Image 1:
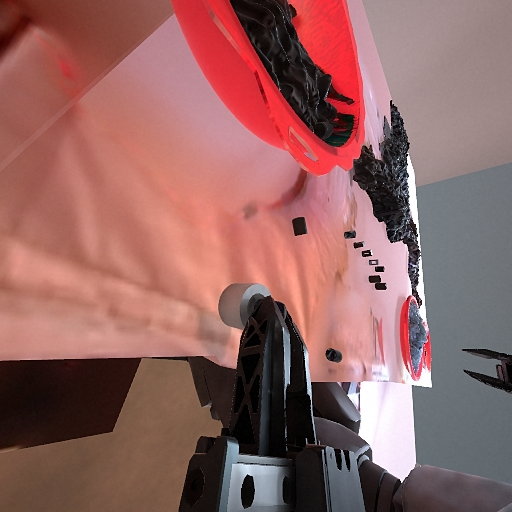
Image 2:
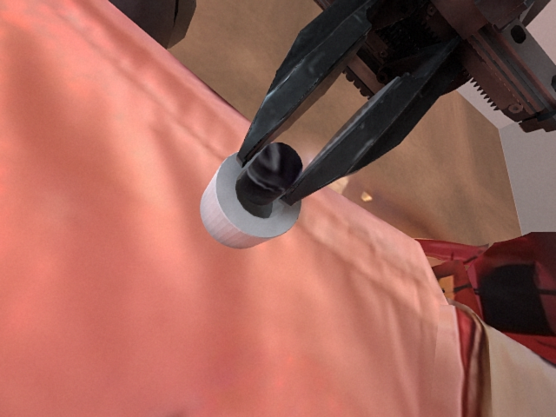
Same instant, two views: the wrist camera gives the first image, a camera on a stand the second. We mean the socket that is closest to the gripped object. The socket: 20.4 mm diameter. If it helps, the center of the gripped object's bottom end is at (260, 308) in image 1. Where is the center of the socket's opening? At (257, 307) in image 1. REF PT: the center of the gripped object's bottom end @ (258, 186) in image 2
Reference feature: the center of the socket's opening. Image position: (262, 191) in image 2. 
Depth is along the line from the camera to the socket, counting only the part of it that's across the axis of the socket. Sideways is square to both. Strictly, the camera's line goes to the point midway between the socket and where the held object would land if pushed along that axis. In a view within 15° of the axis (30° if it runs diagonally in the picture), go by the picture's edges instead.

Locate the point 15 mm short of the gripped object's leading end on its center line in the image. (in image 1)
(276, 312)

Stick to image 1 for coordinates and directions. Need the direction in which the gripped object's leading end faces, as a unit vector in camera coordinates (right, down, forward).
[-0.69, 0.03, 0.72]

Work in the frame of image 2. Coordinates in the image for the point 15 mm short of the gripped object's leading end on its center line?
(278, 166)

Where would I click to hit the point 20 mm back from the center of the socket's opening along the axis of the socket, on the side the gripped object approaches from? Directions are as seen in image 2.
(289, 168)

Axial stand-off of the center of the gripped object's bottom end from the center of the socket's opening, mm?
1.2 mm

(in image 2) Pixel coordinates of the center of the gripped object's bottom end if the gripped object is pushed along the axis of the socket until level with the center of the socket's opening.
(257, 187)

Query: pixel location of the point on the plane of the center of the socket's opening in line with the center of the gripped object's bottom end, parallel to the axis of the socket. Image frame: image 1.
(259, 308)

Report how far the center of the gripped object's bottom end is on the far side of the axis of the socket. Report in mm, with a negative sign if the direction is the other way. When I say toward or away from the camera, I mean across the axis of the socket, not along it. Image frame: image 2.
-0.5

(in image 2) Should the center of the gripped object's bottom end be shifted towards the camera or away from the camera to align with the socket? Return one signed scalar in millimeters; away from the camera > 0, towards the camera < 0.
0.5
